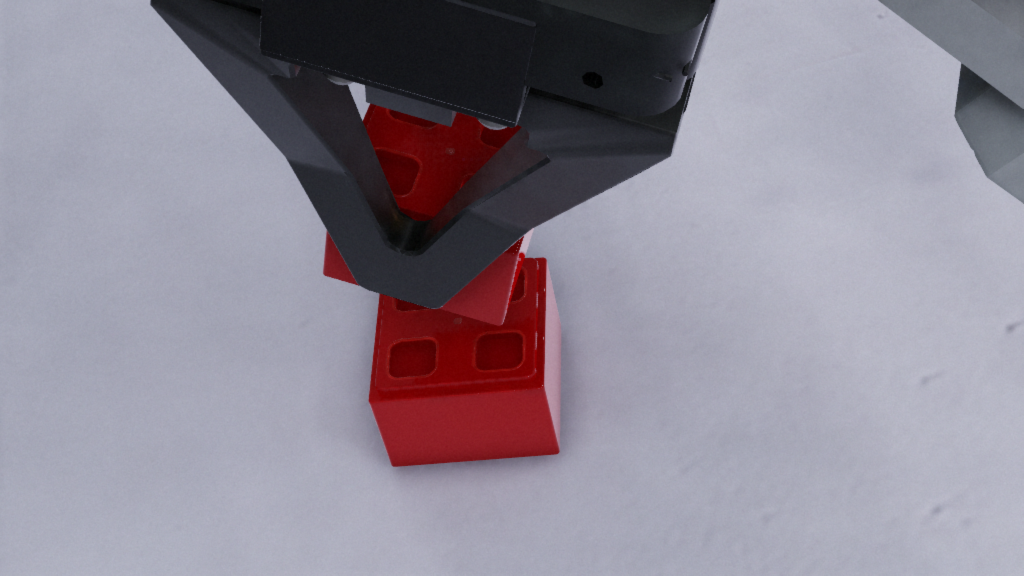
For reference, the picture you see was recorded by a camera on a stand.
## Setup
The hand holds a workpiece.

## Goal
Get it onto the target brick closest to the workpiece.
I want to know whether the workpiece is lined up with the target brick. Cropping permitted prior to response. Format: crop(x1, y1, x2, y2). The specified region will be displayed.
crop(220, 40, 640, 460)
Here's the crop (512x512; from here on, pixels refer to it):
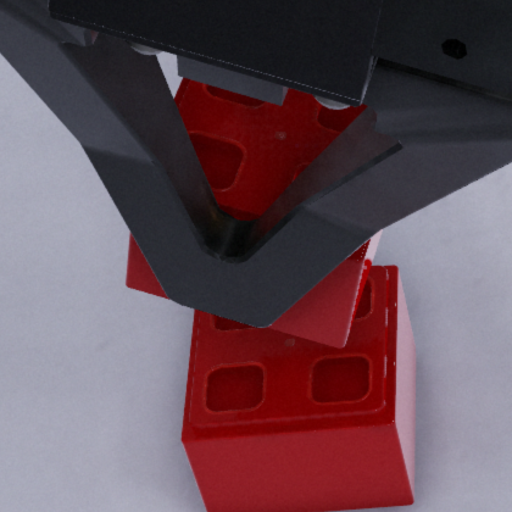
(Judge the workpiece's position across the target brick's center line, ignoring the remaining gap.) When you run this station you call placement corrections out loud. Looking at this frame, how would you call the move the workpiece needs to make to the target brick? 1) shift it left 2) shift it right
1
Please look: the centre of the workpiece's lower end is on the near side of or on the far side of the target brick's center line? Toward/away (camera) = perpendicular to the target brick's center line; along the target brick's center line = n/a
Far side
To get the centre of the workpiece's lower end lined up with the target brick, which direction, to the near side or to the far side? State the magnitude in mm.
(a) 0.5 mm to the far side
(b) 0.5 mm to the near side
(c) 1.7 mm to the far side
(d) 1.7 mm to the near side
d
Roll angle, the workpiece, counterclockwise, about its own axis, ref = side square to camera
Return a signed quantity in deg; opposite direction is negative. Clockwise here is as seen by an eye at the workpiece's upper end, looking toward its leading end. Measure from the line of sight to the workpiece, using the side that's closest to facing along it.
-8.7
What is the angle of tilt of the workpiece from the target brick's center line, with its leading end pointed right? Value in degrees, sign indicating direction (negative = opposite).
-15.6
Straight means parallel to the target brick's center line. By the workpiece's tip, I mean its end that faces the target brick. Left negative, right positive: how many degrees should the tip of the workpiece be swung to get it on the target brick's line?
15.6°
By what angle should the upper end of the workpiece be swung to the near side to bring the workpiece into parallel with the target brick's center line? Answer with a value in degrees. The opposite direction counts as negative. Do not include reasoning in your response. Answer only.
-8.6
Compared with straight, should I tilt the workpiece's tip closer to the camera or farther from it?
Closer to the camera.
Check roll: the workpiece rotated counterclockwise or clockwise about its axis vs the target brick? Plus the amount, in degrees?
Clockwise, 12.8°
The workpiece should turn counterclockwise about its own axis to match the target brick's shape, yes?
Yes
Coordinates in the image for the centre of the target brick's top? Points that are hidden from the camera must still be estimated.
[289, 342]
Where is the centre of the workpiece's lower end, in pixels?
[264, 235]
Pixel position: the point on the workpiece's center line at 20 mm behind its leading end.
[279, 140]
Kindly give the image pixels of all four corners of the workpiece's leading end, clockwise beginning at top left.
[190, 127], [397, 186], [343, 350], [123, 287]
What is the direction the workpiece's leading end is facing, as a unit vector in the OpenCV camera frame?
[-0.13, 0.61, 0.78]
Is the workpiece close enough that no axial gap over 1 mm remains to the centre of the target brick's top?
No
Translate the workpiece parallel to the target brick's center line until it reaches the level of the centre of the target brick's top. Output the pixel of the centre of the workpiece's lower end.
[291, 332]
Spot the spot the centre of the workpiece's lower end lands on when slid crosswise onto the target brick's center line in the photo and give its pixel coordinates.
[262, 245]
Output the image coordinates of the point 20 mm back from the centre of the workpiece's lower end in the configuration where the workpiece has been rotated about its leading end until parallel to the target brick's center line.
[235, 131]
